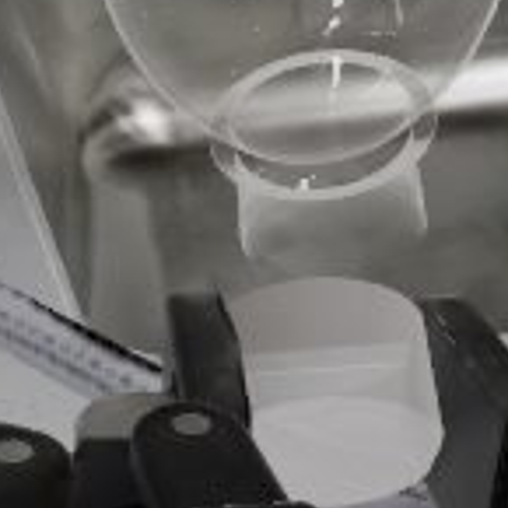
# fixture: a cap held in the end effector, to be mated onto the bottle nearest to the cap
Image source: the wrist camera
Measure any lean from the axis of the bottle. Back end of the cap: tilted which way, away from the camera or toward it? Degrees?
Toward the camera, 2.8°
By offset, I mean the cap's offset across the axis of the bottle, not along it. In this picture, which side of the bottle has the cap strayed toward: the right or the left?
It has strayed toward the left.
